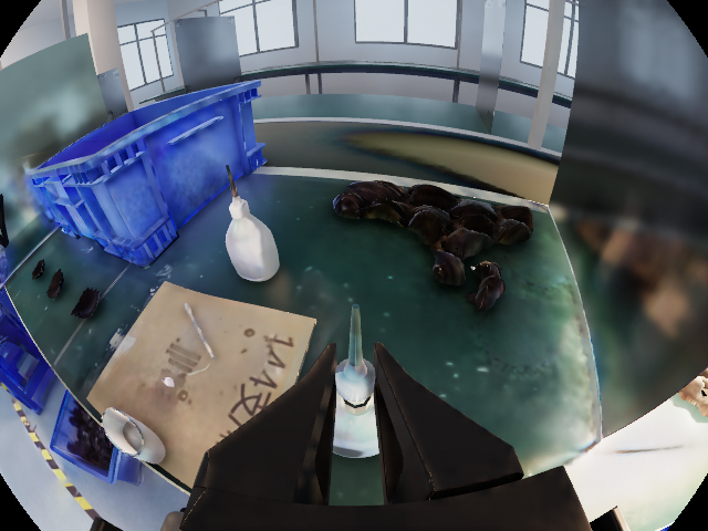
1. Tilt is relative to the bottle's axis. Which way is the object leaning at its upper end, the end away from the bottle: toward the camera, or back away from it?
Back away from it
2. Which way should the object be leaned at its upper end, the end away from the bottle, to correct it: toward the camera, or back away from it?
Toward the camera
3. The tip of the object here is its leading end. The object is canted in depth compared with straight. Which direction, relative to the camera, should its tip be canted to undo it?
Away from the camera
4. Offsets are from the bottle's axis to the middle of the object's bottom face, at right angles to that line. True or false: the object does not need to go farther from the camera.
True
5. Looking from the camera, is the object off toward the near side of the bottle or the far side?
Far side
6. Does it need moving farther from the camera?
No.
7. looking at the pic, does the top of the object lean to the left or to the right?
right
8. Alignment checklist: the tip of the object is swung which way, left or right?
left
